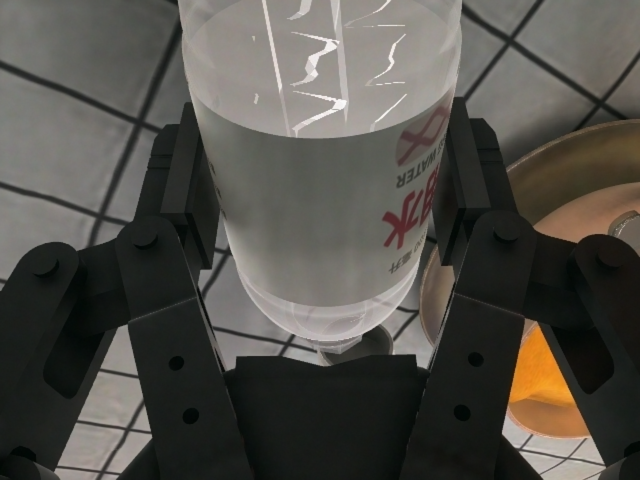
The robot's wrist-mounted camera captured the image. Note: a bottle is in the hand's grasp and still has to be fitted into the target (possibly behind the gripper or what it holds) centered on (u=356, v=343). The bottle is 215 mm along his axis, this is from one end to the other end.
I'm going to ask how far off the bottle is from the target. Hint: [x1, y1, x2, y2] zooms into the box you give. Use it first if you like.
[190, 130, 510, 450]
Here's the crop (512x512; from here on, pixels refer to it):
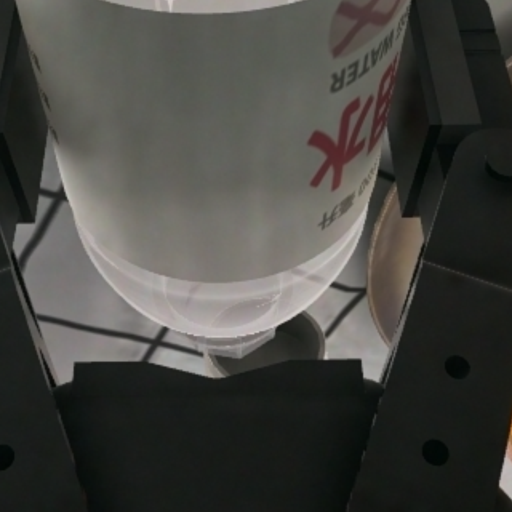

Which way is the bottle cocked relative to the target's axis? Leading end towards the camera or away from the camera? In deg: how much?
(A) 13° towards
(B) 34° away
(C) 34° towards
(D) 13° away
D

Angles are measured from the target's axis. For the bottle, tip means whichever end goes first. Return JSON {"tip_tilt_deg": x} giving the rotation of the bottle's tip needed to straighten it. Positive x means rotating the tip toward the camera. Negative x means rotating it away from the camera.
{"tip_tilt_deg": 13}

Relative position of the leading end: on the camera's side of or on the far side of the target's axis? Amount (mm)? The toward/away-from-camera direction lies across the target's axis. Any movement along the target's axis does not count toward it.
Camera's side, 1 mm

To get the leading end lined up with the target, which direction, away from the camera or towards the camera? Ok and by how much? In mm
Away, 1 mm

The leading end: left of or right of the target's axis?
Left
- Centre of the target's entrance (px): (265, 341)
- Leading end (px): (228, 311)
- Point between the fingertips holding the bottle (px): (214, 6)
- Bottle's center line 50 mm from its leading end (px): (225, 175)
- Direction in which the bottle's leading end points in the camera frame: [0.03, 0.63, 0.78]
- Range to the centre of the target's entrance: 20.8 cm
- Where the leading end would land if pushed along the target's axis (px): (228, 343)
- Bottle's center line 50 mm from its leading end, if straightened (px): (226, 135)
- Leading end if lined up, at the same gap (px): (266, 310)
